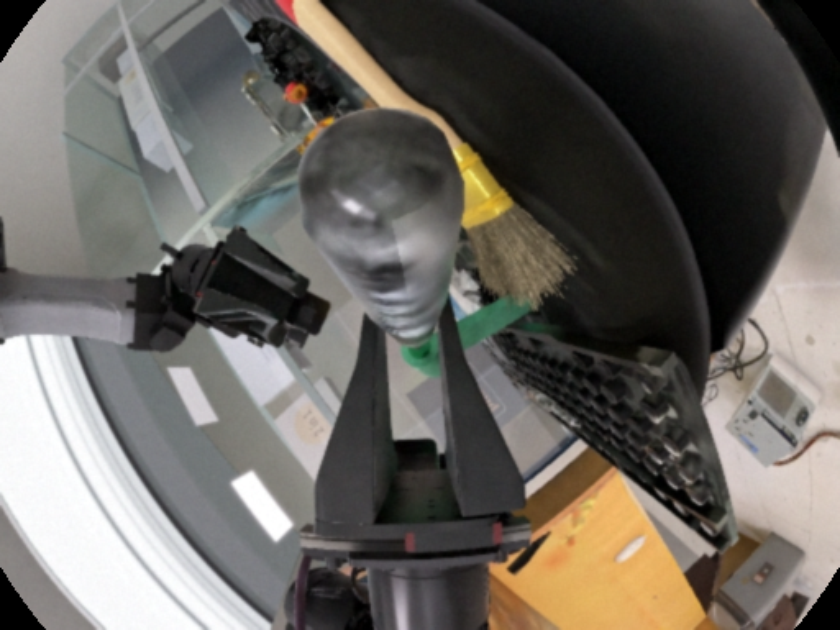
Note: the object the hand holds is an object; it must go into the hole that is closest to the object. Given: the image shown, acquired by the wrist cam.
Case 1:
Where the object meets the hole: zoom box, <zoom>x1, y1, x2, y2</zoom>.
<zoom>330, 280, 500, 450</zoom>
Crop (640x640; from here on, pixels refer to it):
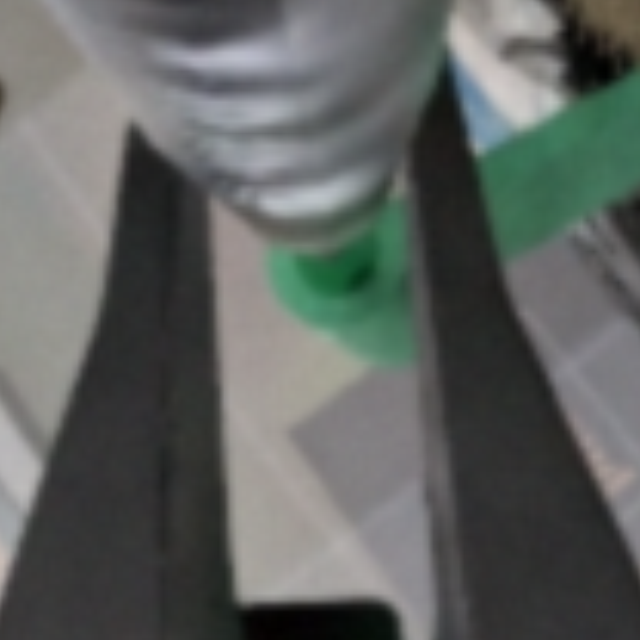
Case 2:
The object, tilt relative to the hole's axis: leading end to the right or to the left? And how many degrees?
14° left
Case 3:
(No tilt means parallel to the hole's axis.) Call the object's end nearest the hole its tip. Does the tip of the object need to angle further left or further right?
Further right
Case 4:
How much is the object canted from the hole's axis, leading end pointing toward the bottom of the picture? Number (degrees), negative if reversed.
-6
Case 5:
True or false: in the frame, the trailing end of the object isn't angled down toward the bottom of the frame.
False
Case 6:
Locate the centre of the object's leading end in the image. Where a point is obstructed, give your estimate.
[328, 247]
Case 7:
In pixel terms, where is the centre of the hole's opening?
[336, 254]
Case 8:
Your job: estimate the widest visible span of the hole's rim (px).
89
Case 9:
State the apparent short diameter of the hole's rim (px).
82
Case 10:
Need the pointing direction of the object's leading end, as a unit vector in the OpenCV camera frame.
[0.03, 0.25, 0.97]
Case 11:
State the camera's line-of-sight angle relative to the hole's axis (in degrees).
22
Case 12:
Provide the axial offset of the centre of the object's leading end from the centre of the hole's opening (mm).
4.5
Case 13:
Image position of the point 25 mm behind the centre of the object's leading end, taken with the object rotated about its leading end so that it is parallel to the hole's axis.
[274, 197]
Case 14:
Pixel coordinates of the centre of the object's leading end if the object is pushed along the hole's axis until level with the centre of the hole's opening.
[336, 254]
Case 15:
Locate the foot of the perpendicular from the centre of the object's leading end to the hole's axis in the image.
[328, 246]
